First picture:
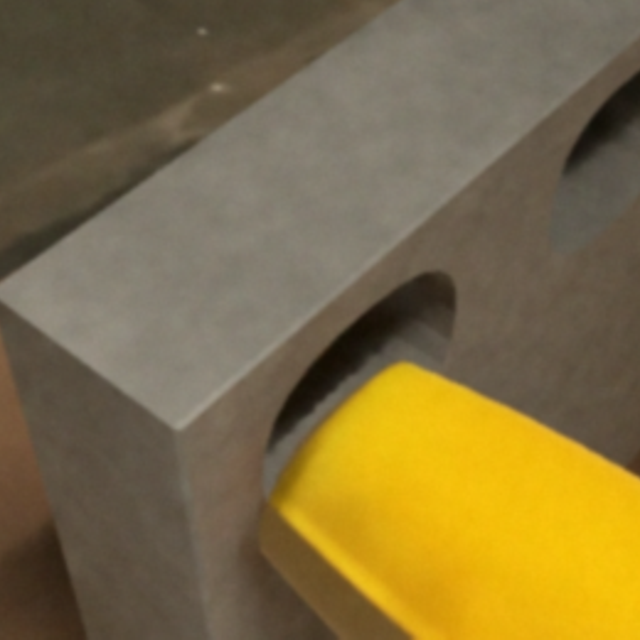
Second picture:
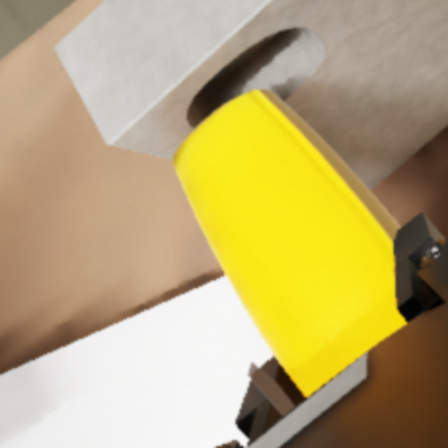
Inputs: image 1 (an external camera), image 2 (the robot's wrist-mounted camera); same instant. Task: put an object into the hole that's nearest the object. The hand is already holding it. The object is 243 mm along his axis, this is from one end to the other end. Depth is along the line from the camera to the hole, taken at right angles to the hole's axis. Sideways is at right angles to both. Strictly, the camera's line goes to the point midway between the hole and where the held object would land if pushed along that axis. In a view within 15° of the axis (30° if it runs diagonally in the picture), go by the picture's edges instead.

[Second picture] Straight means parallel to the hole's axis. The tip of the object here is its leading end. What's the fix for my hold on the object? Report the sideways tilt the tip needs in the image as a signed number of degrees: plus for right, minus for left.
3.2°
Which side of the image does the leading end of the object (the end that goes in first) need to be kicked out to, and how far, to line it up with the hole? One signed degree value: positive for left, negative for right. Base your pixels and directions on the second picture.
-3.2°
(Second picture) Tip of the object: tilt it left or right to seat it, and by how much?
Right by 3.2°
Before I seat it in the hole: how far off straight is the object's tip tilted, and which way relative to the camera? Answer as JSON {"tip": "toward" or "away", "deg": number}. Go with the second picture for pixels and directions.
{"tip": "toward", "deg": 3.6}
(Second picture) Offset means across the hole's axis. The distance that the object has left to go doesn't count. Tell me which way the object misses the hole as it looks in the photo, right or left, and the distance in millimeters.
Left, 11.0 millimeters
